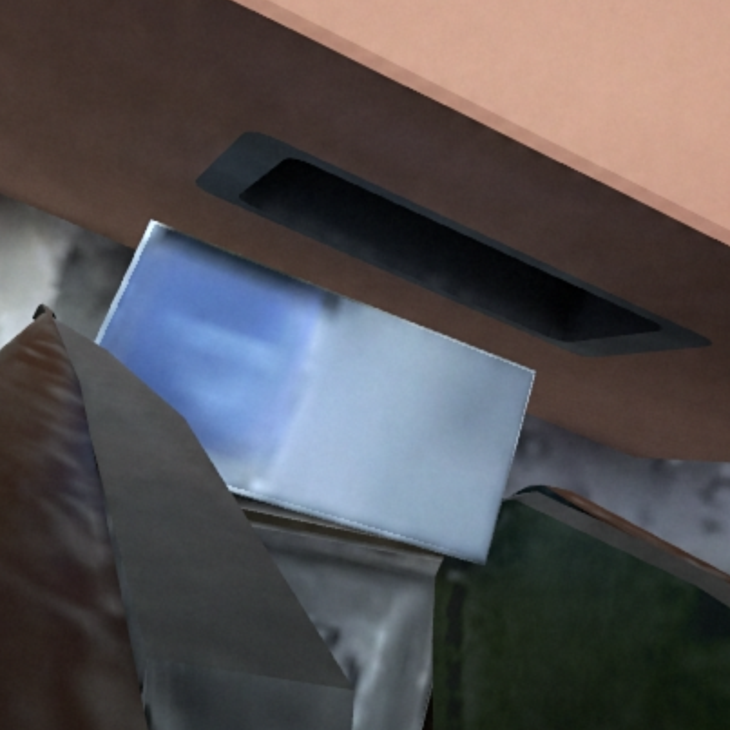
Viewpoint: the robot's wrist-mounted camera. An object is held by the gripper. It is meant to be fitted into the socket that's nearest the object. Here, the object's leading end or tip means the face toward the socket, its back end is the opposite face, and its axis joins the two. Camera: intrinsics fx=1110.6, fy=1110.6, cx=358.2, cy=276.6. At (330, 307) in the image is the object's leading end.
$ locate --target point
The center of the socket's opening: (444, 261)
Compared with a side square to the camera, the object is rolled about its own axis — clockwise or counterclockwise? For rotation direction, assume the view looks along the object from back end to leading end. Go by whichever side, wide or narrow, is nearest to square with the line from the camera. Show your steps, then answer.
Across its leading end, its midline runs from (144, 234) to (505, 375)
Square to the camera, that would run from (145, 241) to (515, 372)
So it's rolled about 10° clockwise
So: clockwise
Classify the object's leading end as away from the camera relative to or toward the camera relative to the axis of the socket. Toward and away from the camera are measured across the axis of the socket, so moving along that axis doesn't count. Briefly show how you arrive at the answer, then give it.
Leading end at (330, 307), socket at (444, 261)
Gap along the axis ≈ 6.6 mm
Pushed straight in, it lands at (360, 224)
Its miss has a component of 7.1 px toward the camera
Scale that way ≈ 3.68 px/mm
Offset = 7.1 / 3.68 = 1.9 mm
So: toward
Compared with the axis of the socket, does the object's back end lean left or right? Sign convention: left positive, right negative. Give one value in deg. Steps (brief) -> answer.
Leading end at (330, 307)
10 mm back along its center line: (284, 437)
If it were straight, that would be at (283, 437)
The difference has a component of 0.4 px right
At about 14.07 px/mm, that's 0.4 / 14.07 = 0.0 mm
Its back end leans asin(0.0 / 10) = 0° that way
So: 0
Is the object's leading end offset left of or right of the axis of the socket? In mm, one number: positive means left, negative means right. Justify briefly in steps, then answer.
Leading end at (330, 307), socket at (444, 261)
Gap along the axis ≈ 6.6 mm
Pushed straight in, it lands at (360, 224)
Its miss has a component of 91.9 px left
Scale that way ≈ 13.3 px/mm
Offset = 91.9 / 13.3 = 6.9 mm
So: +6.9
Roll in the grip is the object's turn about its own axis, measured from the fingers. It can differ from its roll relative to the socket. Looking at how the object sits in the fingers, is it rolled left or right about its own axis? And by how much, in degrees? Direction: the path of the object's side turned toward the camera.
left, 7°
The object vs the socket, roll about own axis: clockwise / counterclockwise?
counterclockwise
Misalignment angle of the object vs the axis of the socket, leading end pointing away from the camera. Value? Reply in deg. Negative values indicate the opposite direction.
-1
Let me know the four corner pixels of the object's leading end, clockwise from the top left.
(151, 215), (543, 370), (473, 380), (138, 250)
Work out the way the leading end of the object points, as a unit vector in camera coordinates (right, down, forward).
[0.32, -0.92, 0.22]
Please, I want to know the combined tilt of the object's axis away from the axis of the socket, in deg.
1°
